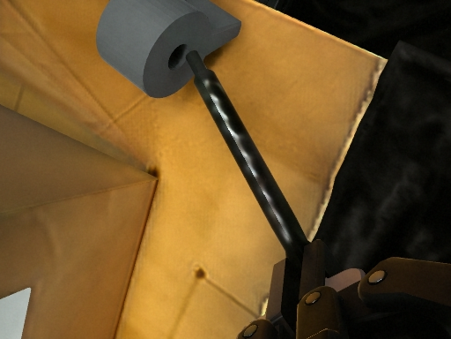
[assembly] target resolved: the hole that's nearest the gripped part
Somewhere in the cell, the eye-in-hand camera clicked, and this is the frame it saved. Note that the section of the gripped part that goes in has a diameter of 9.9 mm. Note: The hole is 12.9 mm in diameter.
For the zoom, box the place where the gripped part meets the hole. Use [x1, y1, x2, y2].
[150, 10, 280, 140]
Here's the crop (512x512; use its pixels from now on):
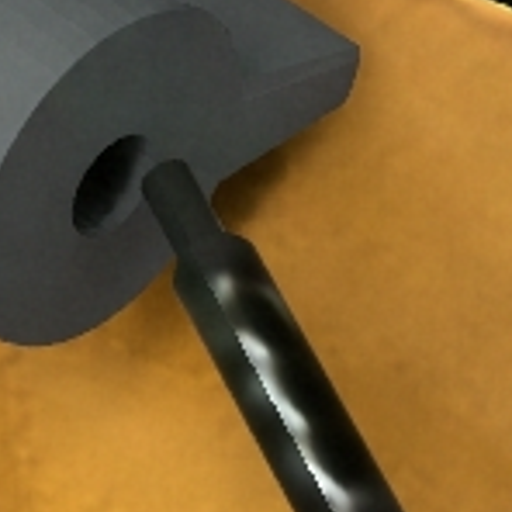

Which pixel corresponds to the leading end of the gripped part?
(164, 178)

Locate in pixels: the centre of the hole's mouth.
(113, 186)

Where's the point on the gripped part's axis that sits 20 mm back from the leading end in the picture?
(241, 318)

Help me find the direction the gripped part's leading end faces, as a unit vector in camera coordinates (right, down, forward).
[-0.44, -0.83, 0.34]

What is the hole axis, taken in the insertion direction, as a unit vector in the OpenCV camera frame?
[-0.74, -0.59, 0.31]

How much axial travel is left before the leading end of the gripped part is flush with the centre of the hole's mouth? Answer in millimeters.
3.7 mm

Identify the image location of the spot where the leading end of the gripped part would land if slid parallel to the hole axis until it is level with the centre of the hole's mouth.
(141, 161)

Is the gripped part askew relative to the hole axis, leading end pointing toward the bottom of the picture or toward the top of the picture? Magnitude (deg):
22° up

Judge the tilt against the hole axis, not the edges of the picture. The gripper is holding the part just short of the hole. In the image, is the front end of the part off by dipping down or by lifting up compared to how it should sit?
up

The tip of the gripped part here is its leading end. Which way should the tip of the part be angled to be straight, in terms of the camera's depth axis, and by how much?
Toward the camera, 7°

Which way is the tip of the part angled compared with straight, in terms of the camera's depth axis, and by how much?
Away from the camera, 7°

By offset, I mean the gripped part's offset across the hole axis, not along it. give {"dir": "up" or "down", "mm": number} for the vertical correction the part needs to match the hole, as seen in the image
{"dir": "down", "mm": 4.0}

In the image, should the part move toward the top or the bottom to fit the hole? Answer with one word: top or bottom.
bottom

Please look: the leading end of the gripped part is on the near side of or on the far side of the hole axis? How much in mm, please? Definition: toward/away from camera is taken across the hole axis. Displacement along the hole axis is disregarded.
1.8 mm to the far side

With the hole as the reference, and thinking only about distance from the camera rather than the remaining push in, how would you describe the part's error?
Further from the camera than the target
